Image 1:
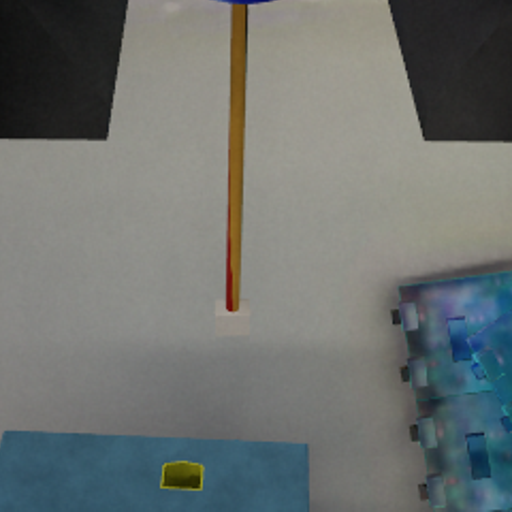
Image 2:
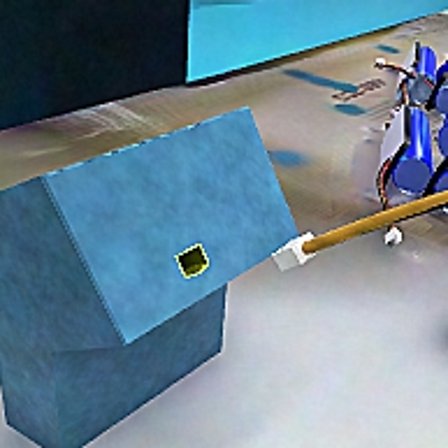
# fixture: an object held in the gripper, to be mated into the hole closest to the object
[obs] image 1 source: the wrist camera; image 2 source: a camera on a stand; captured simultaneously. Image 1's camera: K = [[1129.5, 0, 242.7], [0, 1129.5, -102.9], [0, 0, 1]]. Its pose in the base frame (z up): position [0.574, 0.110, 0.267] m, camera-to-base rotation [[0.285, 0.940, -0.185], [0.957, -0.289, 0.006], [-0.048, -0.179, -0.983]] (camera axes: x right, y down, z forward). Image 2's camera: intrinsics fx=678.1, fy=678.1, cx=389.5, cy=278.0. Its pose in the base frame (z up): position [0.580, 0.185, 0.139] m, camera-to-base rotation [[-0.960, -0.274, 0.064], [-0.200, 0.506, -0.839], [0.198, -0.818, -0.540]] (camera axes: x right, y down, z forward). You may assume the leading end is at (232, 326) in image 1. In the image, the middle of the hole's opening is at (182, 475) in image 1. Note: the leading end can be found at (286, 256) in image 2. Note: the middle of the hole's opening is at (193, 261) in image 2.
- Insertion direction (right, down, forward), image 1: [-0.02, 0.91, 0.41]
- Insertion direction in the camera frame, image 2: [-0.80, 0.11, 0.59]
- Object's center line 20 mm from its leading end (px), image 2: (366, 213)
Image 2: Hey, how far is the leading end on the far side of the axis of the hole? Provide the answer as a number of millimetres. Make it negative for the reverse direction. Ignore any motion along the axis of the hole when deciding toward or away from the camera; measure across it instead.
-8
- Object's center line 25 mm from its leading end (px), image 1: (235, 231)
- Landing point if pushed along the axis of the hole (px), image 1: (229, 476)
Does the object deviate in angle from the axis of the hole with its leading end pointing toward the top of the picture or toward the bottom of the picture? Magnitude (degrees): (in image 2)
13° down
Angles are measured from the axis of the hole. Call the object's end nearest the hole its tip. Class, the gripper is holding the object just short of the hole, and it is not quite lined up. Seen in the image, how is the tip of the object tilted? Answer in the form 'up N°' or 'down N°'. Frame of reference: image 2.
down 13°
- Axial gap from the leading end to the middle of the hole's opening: 34 mm
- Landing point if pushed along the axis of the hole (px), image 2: (164, 278)
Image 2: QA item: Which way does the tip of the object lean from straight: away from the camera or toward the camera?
The tip leans 4° away from the camera.
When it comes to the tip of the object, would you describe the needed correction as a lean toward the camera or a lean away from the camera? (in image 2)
Toward
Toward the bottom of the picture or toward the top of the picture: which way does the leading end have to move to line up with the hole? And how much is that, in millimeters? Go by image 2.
2 mm up
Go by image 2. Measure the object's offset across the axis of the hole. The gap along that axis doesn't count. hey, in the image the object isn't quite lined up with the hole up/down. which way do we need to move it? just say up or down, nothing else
up
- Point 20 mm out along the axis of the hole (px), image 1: (182, 390)
